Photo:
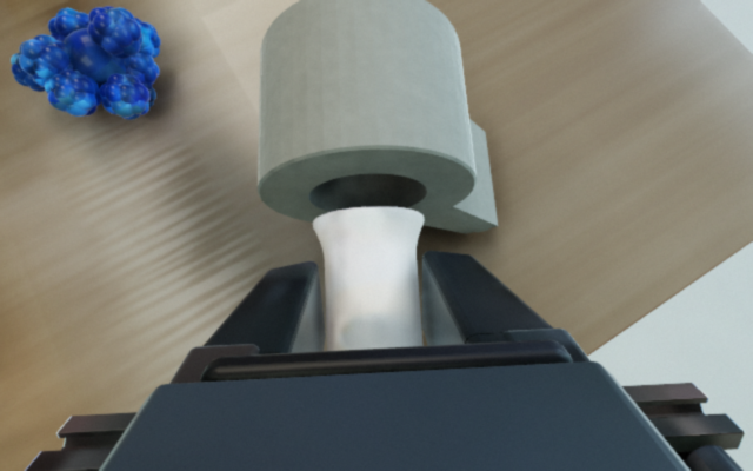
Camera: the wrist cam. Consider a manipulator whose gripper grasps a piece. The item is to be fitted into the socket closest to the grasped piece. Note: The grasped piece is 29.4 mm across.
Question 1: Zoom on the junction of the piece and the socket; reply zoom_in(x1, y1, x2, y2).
zoom_in(250, 70, 530, 350)
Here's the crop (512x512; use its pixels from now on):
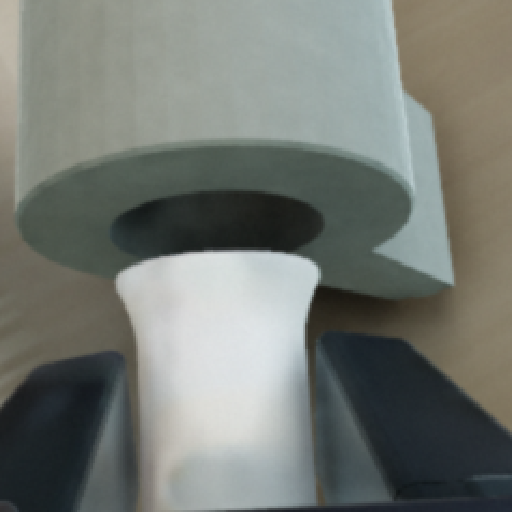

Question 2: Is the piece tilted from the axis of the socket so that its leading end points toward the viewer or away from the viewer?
toward

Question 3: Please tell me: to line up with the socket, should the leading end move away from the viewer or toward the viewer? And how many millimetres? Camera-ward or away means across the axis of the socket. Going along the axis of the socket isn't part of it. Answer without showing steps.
1.8 mm away

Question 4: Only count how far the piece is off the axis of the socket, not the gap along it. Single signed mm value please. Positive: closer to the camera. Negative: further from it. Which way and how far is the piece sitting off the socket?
1.8

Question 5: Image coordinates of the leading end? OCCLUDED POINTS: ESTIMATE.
(217, 275)

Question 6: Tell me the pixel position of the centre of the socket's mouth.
(217, 233)

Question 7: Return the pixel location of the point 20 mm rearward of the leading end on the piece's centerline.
(224, 413)

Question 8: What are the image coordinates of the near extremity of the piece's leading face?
(216, 249)

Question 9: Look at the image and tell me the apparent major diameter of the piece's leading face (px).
203

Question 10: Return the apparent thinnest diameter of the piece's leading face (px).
45

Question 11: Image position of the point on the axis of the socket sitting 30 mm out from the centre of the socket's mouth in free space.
(227, 434)

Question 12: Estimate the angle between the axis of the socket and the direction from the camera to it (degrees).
70

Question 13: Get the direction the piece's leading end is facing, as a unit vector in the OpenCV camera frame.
[-0.05, -0.98, 0.18]

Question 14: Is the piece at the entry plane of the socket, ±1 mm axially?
no

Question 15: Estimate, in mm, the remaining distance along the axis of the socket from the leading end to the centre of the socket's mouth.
7.2 mm

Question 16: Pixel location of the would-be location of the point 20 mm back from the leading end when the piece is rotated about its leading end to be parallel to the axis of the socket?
(224, 413)

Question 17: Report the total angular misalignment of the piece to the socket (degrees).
4
